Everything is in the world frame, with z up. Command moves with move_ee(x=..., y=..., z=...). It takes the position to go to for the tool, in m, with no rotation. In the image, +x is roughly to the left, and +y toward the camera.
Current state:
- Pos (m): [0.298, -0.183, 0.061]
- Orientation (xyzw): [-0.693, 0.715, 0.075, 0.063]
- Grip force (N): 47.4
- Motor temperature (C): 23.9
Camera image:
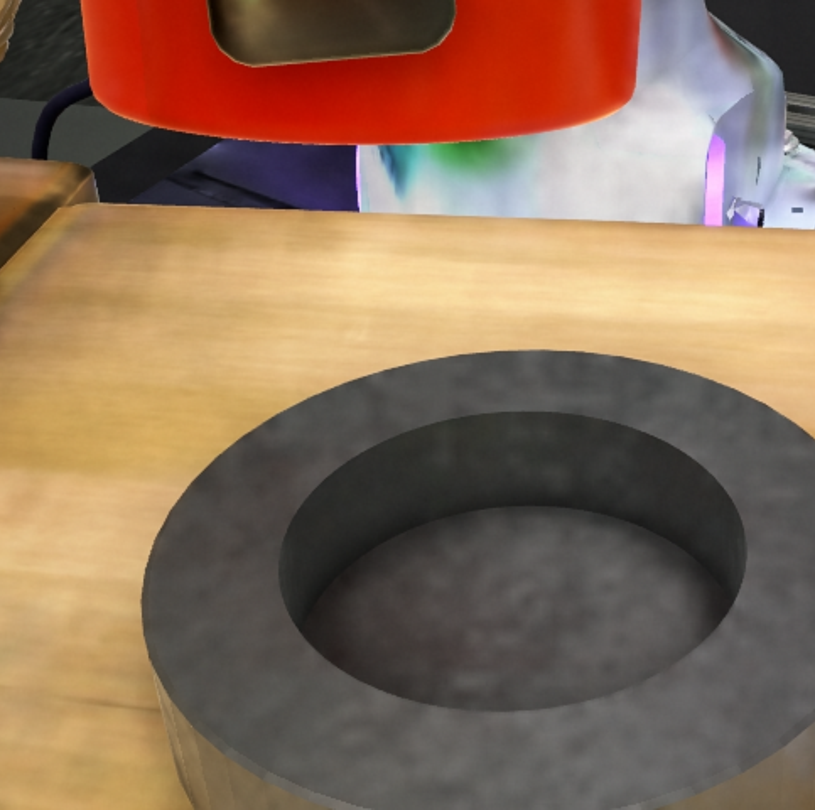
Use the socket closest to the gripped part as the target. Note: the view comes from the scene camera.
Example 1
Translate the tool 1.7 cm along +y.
move_ee(x=0.298, y=-0.166, z=0.061)

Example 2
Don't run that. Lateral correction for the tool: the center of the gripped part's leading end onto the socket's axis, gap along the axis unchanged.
move_ee(x=0.285, y=-0.187, z=0.061)
